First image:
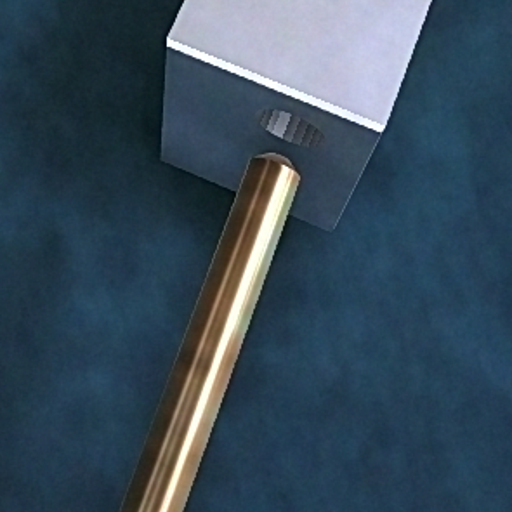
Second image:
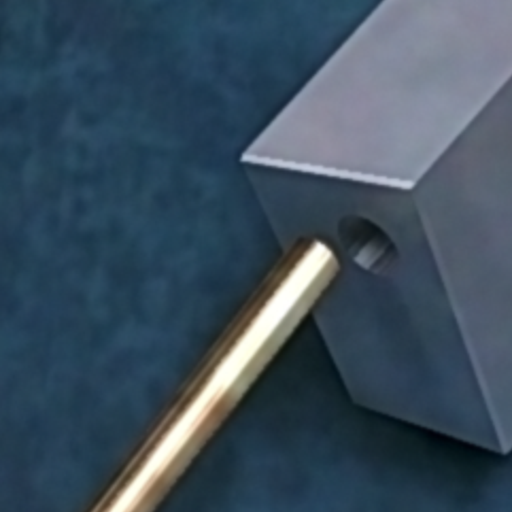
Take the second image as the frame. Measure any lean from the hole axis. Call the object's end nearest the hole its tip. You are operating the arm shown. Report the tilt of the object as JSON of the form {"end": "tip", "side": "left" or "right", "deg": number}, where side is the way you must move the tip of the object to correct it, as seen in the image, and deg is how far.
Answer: {"end": "tip", "side": "right", "deg": 4}

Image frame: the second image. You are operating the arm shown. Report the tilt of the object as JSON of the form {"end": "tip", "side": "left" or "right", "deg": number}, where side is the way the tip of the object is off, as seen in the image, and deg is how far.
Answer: {"end": "tip", "side": "left", "deg": 4}

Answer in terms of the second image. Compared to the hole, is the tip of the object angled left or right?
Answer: Left.

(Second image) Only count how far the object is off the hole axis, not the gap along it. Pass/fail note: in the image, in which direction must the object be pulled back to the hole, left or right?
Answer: Right

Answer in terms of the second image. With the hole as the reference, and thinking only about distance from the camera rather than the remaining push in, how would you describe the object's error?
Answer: Closer to the camera than the target

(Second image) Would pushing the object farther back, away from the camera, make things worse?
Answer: No
